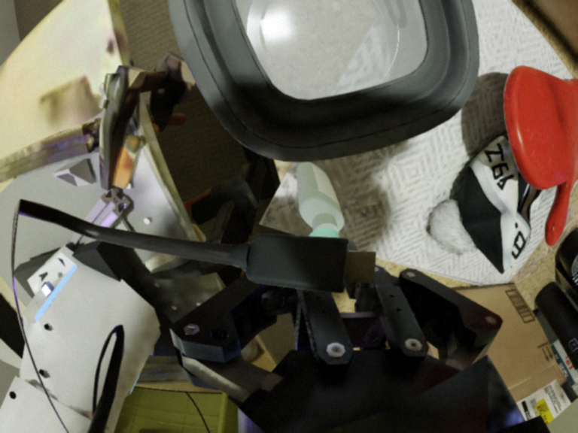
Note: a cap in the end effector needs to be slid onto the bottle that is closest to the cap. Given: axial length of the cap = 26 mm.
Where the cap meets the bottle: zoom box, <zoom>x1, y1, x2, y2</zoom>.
<zoom>270, 190, 370, 290</zoom>
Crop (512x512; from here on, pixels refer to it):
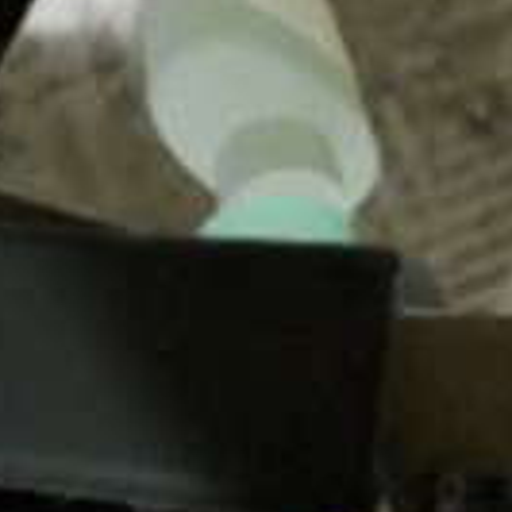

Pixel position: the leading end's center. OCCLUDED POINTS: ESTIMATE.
(273, 257)

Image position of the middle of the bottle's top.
(286, 223)

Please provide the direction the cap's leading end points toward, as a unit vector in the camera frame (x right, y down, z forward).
[-0.01, -0.57, 0.82]

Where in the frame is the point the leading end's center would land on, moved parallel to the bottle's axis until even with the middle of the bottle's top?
(270, 238)

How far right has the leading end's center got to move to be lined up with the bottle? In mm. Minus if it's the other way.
2.6

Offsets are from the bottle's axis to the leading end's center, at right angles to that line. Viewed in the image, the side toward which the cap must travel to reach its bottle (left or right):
Right

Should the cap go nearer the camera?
Yes
